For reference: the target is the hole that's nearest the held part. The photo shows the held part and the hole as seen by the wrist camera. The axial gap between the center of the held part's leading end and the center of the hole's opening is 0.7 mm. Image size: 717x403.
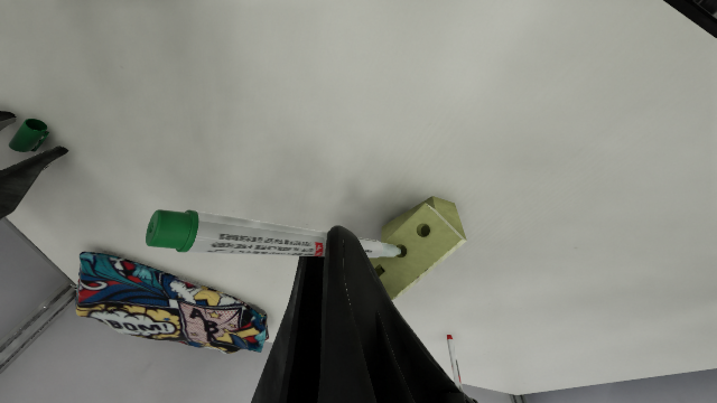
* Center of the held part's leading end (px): [400, 251]
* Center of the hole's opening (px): [400, 250]
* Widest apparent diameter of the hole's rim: 14 px
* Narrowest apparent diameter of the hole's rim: 12 px
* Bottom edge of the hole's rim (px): [401, 257]
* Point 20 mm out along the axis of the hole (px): [389, 251]
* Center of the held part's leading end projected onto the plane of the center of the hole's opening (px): [401, 251]
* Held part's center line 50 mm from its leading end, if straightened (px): [367, 254]
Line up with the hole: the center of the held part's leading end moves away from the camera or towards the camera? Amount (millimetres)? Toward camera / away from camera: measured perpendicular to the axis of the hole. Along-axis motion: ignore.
Away, 0.4 mm
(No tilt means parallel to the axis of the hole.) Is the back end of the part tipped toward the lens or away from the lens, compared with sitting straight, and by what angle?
Away from the lens, 6°
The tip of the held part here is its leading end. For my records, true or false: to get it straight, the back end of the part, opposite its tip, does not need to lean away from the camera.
True
